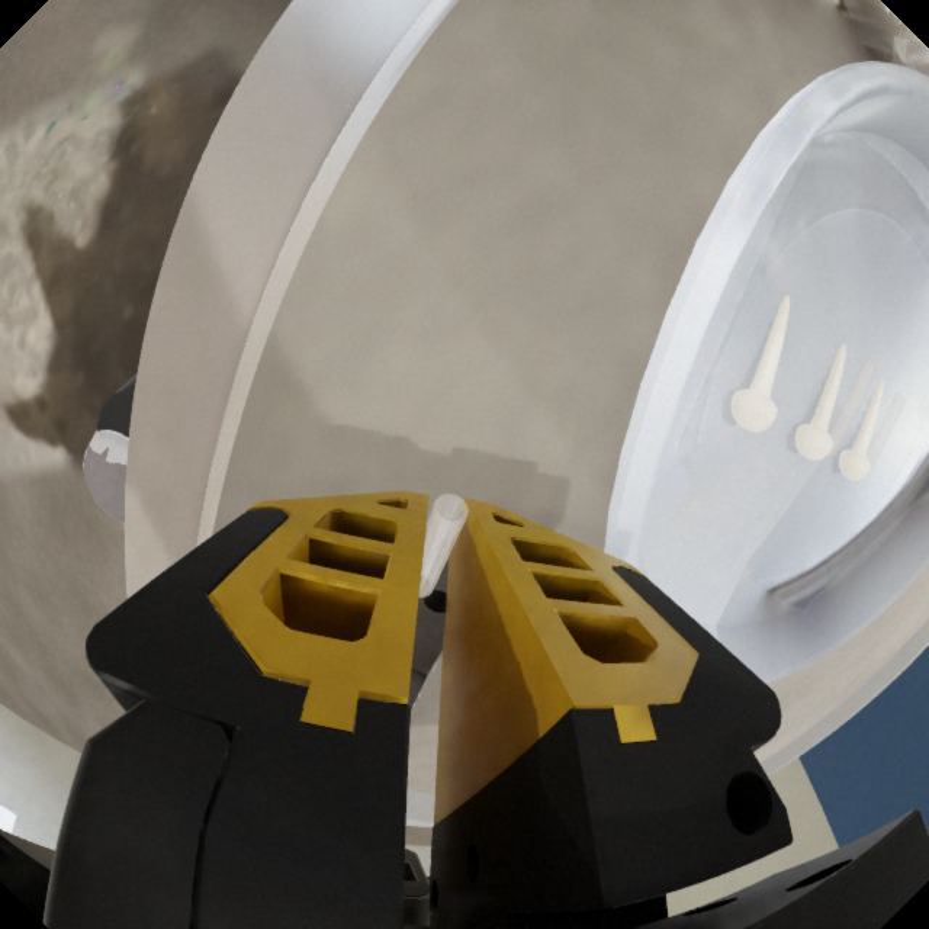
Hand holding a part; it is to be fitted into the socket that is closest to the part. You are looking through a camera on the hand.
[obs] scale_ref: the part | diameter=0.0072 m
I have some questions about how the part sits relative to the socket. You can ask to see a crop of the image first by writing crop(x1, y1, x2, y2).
crop(350, 480, 530, 660)
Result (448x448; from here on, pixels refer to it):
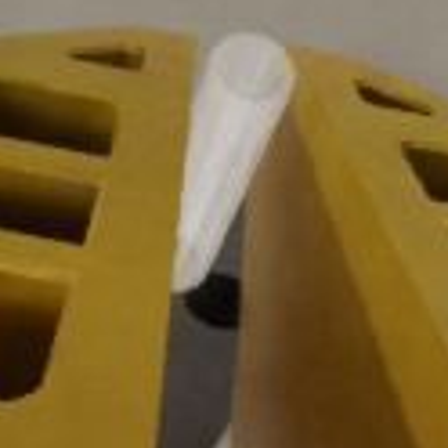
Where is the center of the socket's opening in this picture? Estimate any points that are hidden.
(220, 300)
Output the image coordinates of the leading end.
(176, 261)
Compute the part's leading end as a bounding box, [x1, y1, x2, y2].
[143, 231, 208, 291]
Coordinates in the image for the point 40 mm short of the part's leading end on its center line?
(249, 77)
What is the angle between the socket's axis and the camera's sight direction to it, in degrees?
44°
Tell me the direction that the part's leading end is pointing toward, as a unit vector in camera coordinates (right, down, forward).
[-0.23, 0.59, 0.77]
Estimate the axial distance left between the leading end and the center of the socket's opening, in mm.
4 mm
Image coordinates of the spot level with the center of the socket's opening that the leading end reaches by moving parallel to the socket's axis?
(168, 284)
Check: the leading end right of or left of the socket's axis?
left
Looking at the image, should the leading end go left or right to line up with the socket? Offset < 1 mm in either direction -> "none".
right
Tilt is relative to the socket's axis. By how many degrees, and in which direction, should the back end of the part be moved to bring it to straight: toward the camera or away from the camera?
23°, away from the camera
